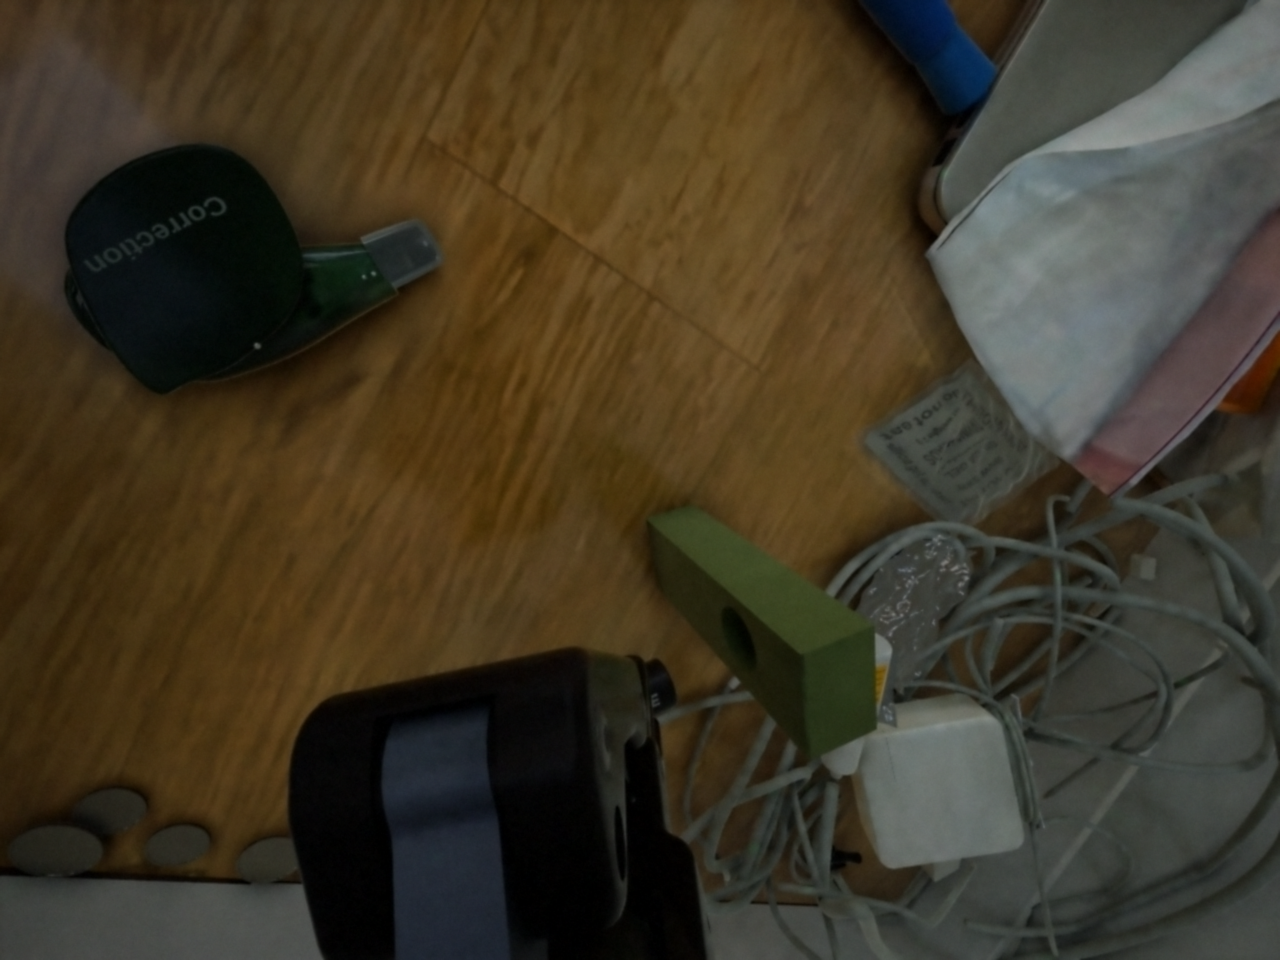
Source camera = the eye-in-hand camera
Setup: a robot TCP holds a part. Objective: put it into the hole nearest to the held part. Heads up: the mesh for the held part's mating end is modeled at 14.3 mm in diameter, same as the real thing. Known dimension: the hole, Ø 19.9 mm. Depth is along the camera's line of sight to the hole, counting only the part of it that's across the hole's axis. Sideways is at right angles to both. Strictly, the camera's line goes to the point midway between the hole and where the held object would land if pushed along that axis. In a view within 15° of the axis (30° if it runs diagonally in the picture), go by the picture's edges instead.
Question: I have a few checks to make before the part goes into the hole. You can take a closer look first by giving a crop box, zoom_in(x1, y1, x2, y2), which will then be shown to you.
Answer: zoom_in(590, 570, 780, 760)
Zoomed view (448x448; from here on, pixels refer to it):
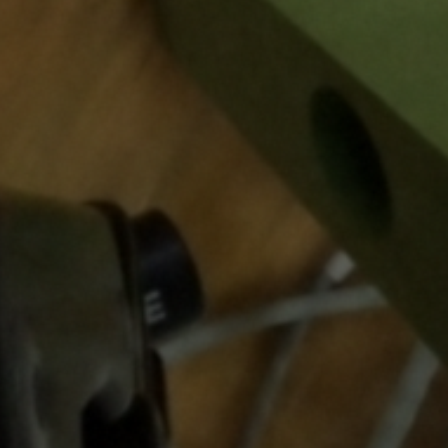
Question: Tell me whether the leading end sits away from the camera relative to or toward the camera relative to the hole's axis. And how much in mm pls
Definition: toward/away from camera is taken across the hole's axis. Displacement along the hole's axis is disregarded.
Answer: Away, 3.9 mm
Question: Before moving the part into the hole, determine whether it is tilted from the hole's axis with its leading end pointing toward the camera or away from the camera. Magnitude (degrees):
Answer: Away, 2 degrees
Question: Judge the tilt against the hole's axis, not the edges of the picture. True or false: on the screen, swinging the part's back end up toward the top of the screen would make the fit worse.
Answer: False
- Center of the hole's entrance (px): [349, 163]
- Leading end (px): [179, 262]
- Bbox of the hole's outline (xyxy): [309, 85, 392, 244]
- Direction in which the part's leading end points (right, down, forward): [0.90, -0.29, 0.33]
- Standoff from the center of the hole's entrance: 23.5 mm
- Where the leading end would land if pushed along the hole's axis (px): [350, 196]
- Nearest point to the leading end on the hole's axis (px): [175, 229]
